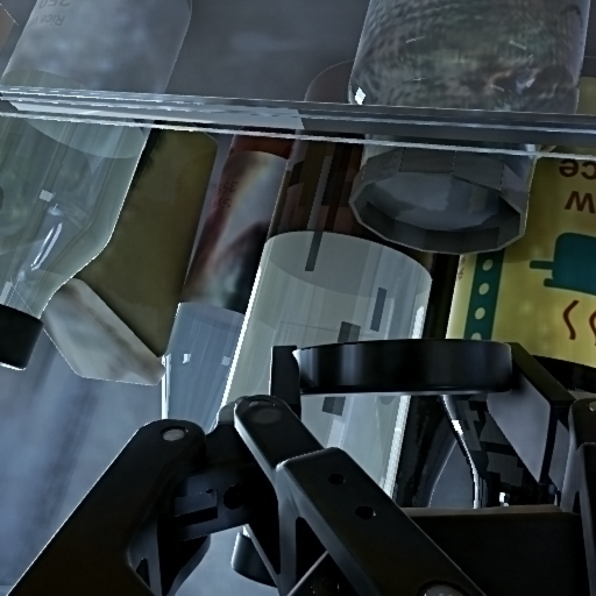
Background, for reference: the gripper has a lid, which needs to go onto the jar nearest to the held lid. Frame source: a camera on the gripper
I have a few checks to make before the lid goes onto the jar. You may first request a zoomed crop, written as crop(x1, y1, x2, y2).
crop(220, 90, 580, 450)
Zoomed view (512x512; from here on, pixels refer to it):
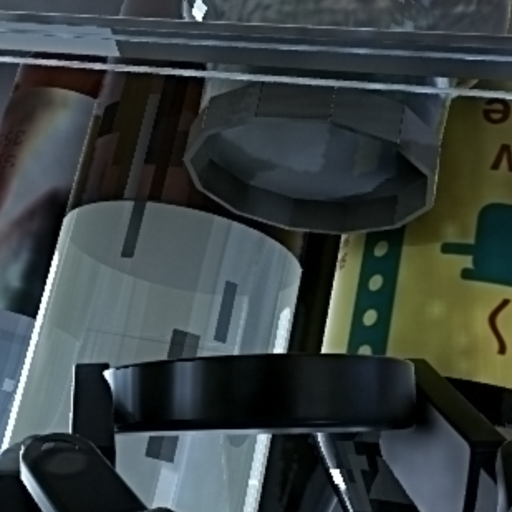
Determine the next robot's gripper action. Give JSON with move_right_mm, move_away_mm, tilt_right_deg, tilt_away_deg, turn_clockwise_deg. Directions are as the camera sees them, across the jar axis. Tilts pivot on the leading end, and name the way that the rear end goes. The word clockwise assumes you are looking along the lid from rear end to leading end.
{"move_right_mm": 2.6, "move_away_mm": 2.6, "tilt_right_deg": -14, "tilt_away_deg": -8, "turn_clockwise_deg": 0}
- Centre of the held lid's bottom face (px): (252, 369)
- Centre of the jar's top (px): (305, 183)
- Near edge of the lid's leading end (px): (261, 353)
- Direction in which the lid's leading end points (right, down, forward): [-0.02, -0.98, 0.18]
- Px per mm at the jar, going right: 4.8
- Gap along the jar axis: 43 mm
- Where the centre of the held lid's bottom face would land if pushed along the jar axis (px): (293, 175)
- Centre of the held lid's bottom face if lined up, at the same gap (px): (265, 375)
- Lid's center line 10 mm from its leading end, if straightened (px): (242, 419)
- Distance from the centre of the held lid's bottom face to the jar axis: 4 mm
